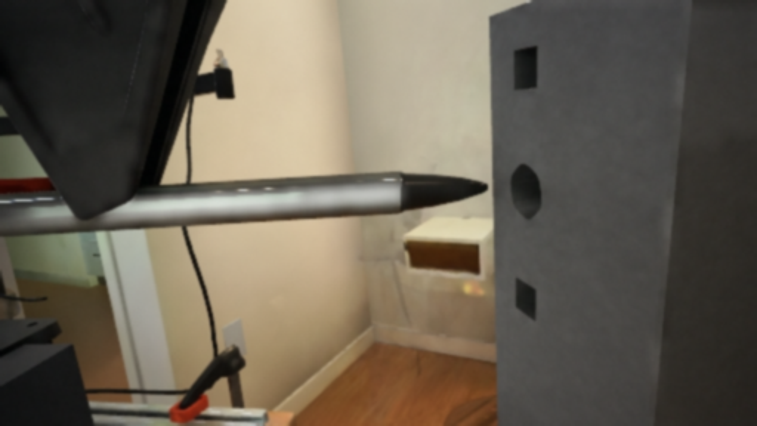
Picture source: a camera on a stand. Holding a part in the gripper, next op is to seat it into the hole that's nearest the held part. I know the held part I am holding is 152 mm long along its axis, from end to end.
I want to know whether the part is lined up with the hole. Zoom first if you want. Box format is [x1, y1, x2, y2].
[310, 0, 620, 310]
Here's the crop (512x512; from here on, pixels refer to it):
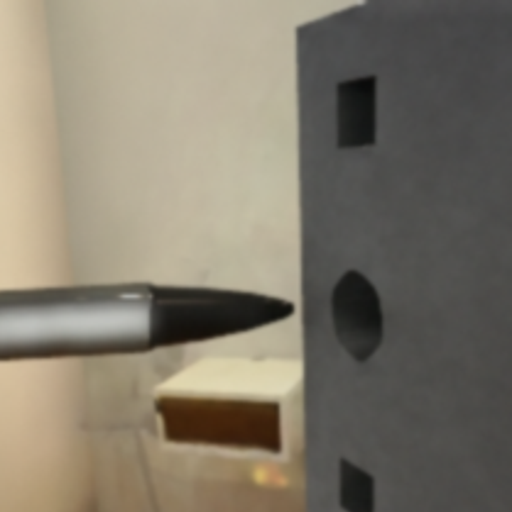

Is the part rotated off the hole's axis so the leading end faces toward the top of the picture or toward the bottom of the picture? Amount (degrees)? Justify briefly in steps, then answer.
Leading end at (292, 308)
30 mm back along its center line: (64, 320)
If it were straight, that would be at (70, 343)
The difference has a component of 25.8 px toward the top of the picture
At about 7.92 px/mm, that's 25.8 / 7.92 = 3.3 mm
Its tail end leans asin(3.3 / 30) = 6° that way, so its leading end points toward the bottom of the picture
Final answer: Down, 6 degrees

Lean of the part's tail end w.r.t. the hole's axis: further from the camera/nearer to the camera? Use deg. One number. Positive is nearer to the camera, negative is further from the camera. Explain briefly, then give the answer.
If it were straight, the part would be seen about 61° from end-on
It's seen about 75° from end-on
Its tail end leans 75 - 61 = 14° further from the camera, so its leading end points nearer to the camera
Final answer: -14

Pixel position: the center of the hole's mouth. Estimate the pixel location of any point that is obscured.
(355, 316)

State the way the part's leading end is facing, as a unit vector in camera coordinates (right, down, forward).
[1.00, -0.05, 0.02]

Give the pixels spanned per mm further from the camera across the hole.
4.3

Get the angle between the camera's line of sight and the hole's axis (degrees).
57 degrees

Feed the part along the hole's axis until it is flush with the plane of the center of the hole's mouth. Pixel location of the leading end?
(350, 299)
